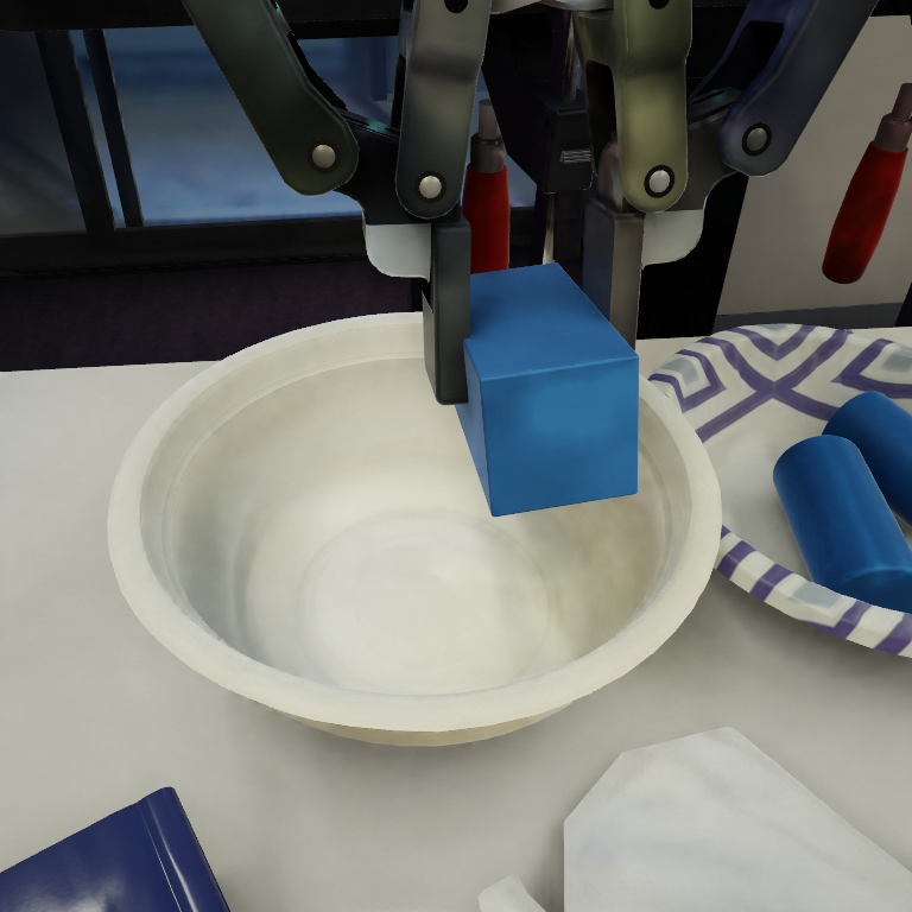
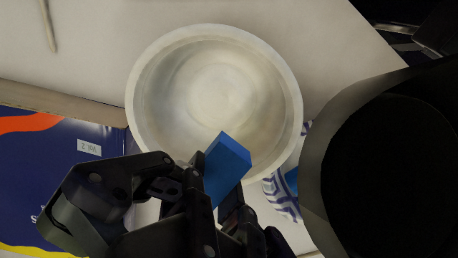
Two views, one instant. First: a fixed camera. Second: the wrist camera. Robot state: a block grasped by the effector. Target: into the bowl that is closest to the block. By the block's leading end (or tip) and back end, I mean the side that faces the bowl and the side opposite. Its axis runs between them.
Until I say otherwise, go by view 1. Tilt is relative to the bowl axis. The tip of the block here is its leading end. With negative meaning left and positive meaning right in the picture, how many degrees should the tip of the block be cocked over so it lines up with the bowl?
-7°
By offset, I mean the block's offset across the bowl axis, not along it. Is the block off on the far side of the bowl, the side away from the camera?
No
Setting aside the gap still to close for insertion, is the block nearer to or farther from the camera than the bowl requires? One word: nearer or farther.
nearer
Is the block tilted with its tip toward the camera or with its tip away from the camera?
It's tilted 10° with its tip toward the camera.
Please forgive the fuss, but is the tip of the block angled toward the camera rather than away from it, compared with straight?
Yes
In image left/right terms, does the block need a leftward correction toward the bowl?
Yes
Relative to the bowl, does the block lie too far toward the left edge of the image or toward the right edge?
It lies too far toward the right edge.
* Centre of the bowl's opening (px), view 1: (418, 465)
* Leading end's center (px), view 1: (531, 436)
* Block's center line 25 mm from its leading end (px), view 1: (525, 333)
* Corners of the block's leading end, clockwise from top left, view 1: (449, 391), (562, 374), (638, 495), (492, 519)
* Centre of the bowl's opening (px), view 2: (211, 120)
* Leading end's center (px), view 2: (213, 167)
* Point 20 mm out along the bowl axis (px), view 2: (208, 130)
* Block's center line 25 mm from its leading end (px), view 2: (210, 181)
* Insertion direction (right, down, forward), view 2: [0.08, -0.44, 0.89]
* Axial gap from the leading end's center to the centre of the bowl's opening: 26 mm
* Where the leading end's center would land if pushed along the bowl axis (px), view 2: (217, 151)
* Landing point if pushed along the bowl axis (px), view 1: (523, 517)
